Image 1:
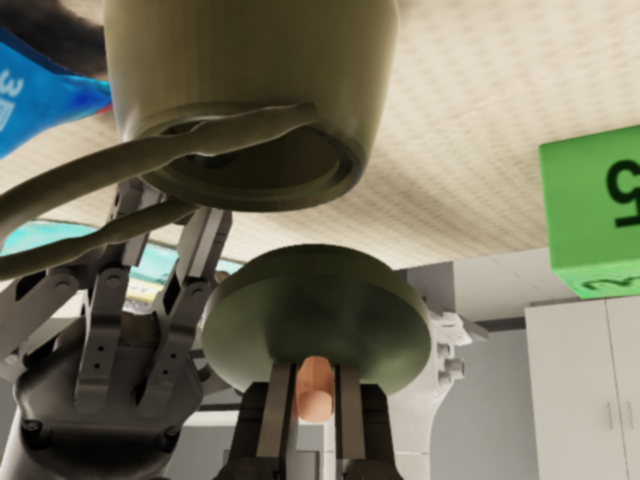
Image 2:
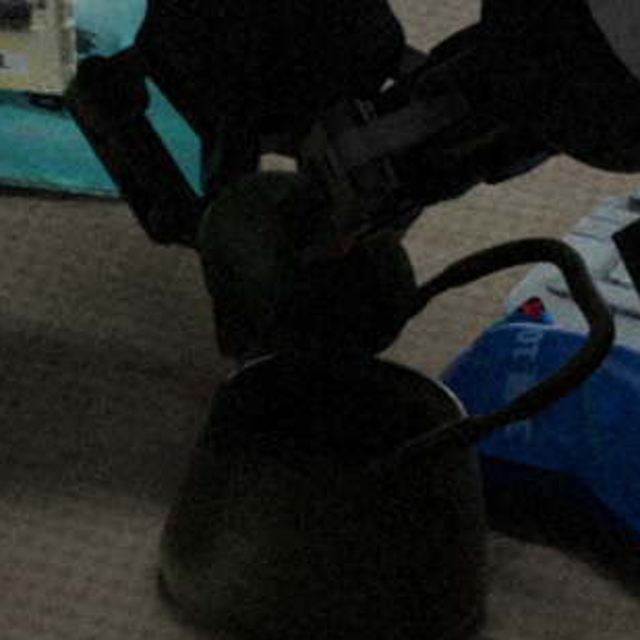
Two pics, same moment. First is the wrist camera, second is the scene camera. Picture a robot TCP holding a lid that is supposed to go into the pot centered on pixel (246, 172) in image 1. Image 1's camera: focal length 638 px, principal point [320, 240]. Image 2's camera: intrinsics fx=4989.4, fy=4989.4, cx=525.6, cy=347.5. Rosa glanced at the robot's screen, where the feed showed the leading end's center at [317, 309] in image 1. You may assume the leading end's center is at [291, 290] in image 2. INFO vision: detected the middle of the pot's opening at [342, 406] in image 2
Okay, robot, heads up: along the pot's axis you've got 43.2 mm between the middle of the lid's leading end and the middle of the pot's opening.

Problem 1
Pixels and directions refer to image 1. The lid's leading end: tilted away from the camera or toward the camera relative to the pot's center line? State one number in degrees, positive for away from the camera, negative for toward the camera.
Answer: 26
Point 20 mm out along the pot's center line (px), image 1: [242, 231]
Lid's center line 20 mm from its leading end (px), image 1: [315, 365]
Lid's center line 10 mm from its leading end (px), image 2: [305, 268]
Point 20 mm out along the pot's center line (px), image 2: [349, 345]
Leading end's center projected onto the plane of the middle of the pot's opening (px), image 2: [277, 421]
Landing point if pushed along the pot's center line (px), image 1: [319, 178]
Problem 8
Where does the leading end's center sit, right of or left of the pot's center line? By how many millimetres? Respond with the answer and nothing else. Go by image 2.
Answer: 18.6 mm left
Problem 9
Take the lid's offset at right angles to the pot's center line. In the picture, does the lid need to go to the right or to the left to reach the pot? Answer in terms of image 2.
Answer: It needs to go to the right.
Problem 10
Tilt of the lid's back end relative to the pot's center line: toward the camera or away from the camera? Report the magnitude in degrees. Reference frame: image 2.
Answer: 18° toward
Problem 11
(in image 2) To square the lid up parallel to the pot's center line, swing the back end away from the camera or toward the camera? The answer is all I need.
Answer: Away
